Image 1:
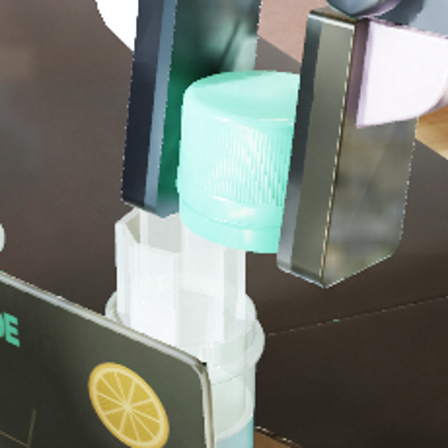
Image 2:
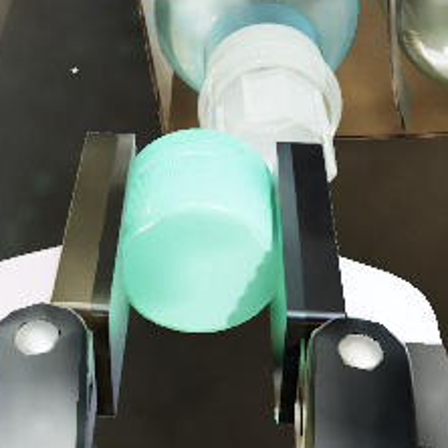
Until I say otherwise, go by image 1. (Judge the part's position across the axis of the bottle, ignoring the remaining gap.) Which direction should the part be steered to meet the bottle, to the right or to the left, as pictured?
It should be steered to the left.
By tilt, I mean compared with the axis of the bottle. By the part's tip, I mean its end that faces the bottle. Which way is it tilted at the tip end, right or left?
left
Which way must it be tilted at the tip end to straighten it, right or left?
right
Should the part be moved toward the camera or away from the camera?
away from the camera
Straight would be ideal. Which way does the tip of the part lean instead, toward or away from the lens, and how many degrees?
Toward the lens, 3°
